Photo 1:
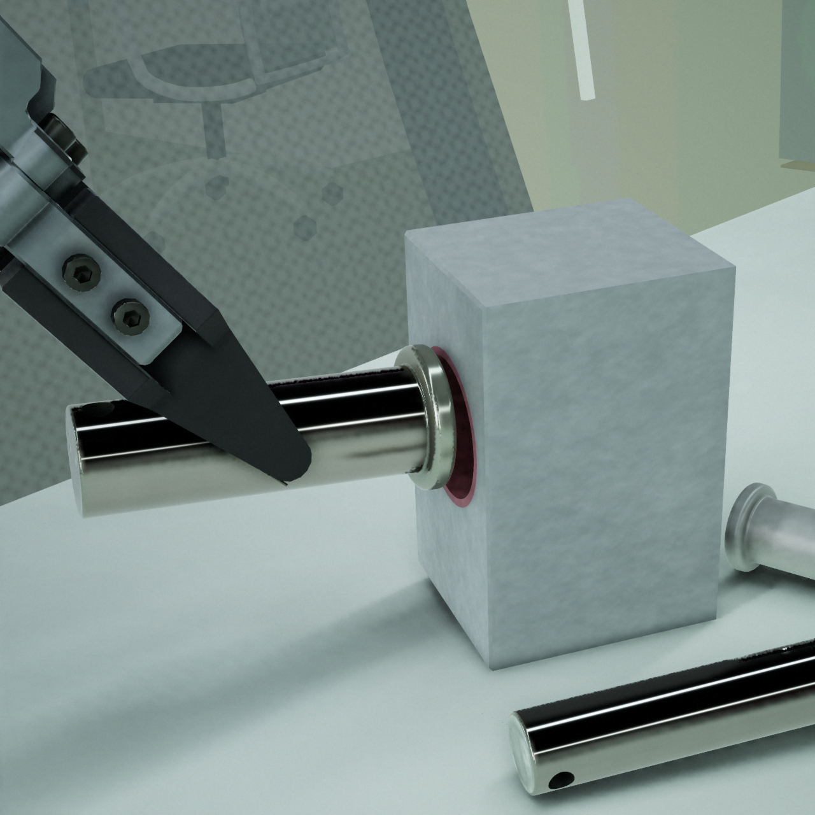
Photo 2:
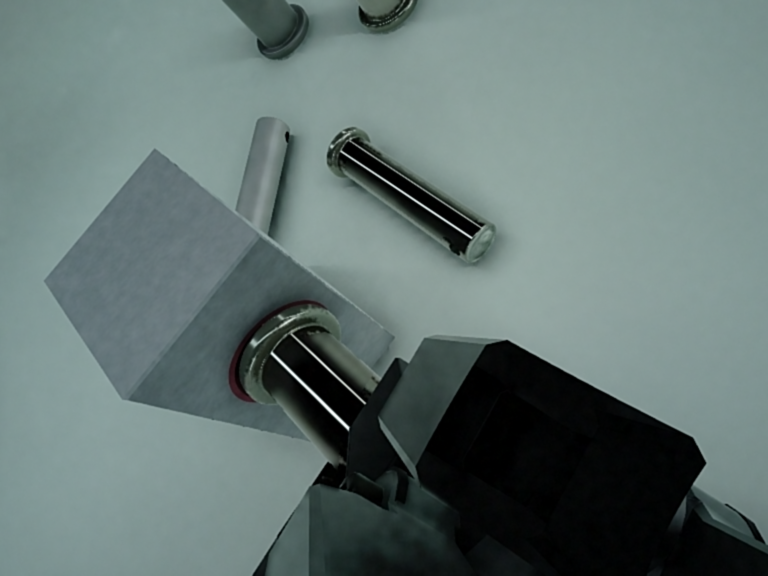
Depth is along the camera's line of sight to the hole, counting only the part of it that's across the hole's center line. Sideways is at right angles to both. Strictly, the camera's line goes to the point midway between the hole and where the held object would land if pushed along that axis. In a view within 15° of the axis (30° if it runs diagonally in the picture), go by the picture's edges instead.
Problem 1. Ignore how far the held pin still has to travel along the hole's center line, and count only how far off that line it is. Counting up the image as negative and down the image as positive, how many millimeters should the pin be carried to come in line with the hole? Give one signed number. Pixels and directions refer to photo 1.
+2 mm
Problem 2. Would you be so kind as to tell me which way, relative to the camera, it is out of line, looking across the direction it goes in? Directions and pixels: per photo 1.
Toward the camera
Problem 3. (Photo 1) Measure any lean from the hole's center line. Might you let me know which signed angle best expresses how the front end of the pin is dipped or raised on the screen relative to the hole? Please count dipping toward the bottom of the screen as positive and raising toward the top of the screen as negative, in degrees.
+3°
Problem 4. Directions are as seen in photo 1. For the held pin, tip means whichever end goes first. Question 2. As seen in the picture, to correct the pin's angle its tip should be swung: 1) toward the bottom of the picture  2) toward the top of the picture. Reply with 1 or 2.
2
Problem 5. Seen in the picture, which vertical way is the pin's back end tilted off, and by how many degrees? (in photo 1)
Up, 3°
